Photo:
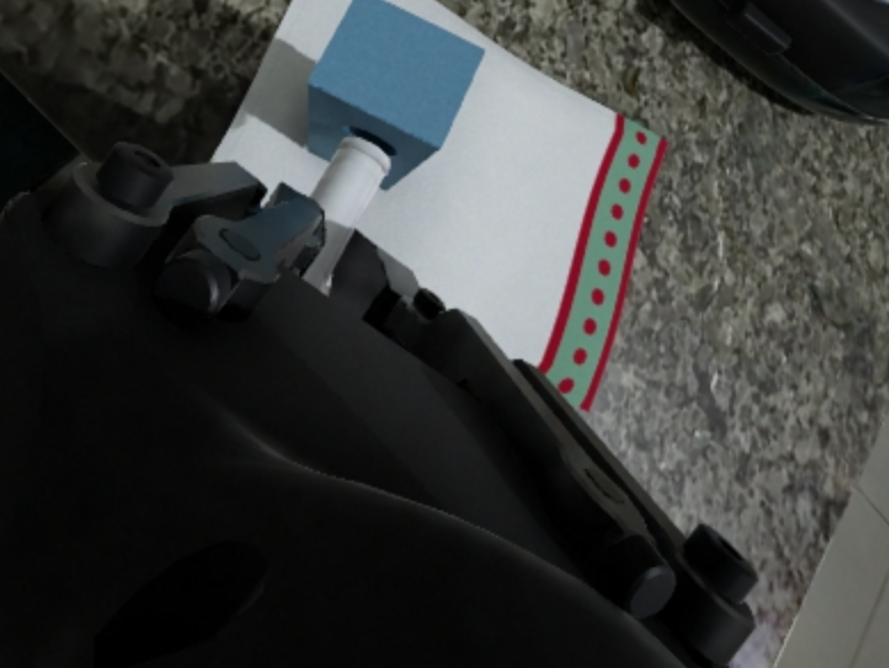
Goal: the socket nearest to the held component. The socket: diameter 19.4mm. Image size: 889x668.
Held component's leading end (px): (366, 152)
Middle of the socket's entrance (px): (369, 141)
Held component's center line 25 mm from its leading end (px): (329, 218)
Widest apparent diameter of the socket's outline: 60 px
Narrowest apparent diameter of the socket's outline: 14 px
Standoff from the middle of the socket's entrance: 3 mm
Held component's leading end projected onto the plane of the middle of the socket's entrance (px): (370, 144)
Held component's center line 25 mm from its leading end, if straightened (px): (332, 222)
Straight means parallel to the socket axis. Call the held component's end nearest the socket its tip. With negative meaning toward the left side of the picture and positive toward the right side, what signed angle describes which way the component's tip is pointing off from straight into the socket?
+3°
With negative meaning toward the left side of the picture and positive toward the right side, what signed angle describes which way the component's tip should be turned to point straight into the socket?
-3°
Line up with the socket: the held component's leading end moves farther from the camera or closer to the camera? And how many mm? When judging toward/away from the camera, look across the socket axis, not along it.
Can't tell exactly from this view: probably between 14 mm closer and 1 mm closer. A closer look or another angle would help.
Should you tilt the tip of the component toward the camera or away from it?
toward
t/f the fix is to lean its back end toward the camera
false
